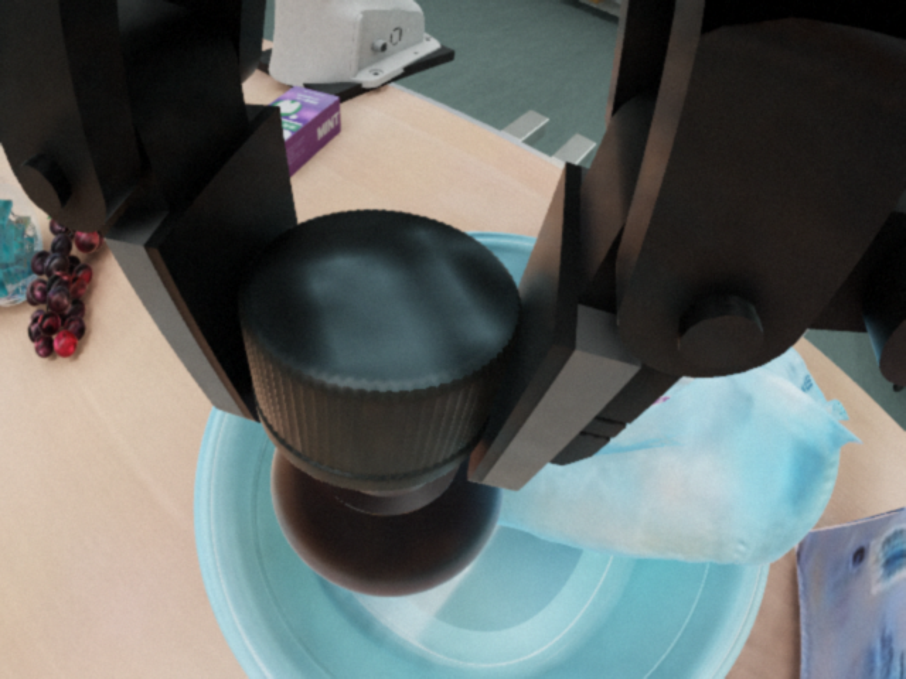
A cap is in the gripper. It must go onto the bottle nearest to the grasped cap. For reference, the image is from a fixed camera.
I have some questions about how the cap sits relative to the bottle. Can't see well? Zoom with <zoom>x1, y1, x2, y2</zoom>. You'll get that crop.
<zoom>250, 240, 660, 650</zoom>
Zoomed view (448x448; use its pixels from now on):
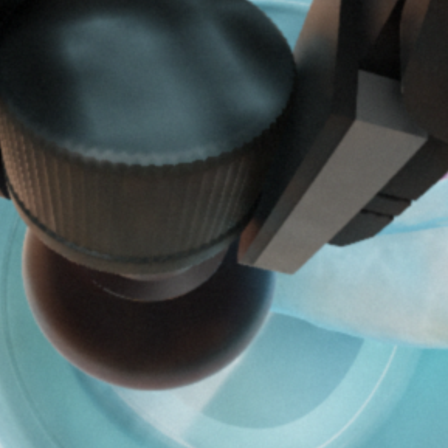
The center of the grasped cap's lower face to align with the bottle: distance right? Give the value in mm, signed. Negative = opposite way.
1.7
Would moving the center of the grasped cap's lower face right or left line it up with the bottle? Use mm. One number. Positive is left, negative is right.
-1.7
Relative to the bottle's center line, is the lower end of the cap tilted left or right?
left
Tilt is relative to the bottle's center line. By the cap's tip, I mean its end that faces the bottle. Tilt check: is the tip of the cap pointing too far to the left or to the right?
left
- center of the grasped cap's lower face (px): (135, 157)
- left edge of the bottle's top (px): (62, 216)
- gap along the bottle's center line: 36.1 mm
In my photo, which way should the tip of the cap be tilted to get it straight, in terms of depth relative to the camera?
Away from the camera
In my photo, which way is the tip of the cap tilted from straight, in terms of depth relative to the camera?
Toward the camera
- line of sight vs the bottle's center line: 19°
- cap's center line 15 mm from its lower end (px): (143, 60)
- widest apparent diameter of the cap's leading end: 258 px
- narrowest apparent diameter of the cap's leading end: 204 px
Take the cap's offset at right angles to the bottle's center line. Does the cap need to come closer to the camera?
No.
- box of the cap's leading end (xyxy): [6, 70, 263, 276]
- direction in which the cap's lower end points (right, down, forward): [-0.17, 0.70, 0.70]
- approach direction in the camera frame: [-0.13, 0.51, 0.85]
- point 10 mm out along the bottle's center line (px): (148, 196)
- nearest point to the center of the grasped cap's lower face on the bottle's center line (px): (149, 120)
